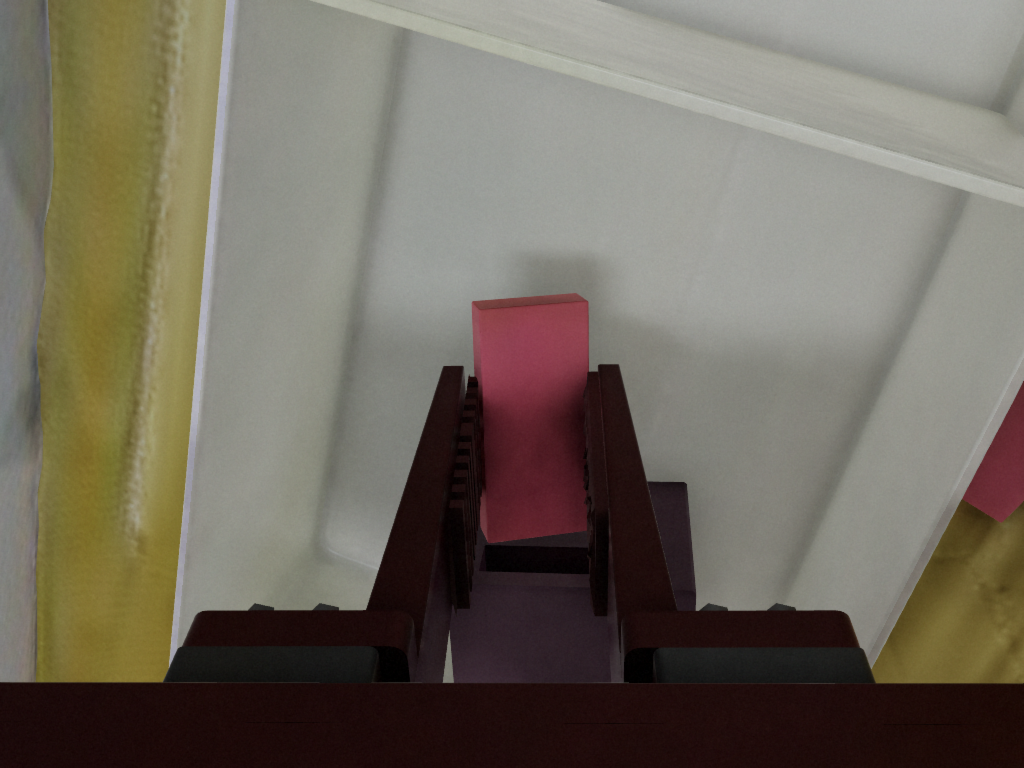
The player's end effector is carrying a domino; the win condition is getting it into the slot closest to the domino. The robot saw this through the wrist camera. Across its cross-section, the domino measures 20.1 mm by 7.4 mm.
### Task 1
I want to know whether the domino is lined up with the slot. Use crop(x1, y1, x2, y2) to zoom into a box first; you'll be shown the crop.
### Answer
crop(330, 250, 750, 670)
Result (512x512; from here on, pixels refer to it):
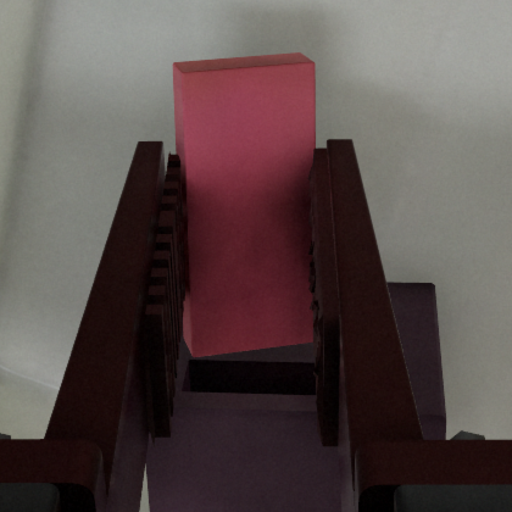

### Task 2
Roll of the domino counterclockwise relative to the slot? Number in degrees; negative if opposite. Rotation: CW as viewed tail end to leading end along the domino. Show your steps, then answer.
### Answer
Across its leading end, its midline runs from [187, 348] to [310, 332]
Matched to the slot, that would run from [187, 339] to [313, 342]
So it's rolled about 20° counterclockwise
Answer: 20

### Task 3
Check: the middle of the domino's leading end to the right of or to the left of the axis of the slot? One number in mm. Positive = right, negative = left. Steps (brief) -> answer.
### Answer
Leading end at [249, 340], slot at [251, 377]
Gap along the axis ≈ 8.9 mm
Pushed straight in, it lands at [251, 387]
Its miss has a component of 0.0 px right
Scale that way ≈ 6.15 px/mm
Offset = 0.0 / 6.15 = 0.0 mm
Answer: 0.0

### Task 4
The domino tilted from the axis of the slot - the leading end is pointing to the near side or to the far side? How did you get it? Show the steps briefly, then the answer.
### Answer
Leading end at [249, 340]
30 mm back along its center line: [245, 160]
If it were straight, that would be at [243, 169]
The difference has a component of 10.3 px to the far side
At about 2.77 px/mm, that's 10.3 / 2.77 = 3.7 mm
Its tail end leans asin(3.7 / 30) = 7° that way, so its leading end points to the near side
Answer: Near side

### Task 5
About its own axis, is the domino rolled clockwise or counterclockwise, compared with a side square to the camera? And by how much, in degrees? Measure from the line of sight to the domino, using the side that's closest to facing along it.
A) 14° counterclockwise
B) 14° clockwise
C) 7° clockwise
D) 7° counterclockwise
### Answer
A

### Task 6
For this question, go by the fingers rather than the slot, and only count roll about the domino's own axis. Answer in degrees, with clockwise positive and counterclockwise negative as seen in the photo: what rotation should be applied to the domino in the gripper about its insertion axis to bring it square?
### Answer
+16°

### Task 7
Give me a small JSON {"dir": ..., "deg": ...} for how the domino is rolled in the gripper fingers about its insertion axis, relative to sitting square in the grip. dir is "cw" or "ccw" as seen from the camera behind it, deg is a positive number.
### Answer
{"dir": "ccw", "deg": 16}

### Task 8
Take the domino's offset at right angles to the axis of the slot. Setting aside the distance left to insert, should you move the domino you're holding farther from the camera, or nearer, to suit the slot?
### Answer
Farther

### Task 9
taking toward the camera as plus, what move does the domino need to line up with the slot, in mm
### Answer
-3.0 mm
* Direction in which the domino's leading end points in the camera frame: [0.03, 0.95, 0.30]
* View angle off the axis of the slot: 56°
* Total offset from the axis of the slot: 3.0 mm
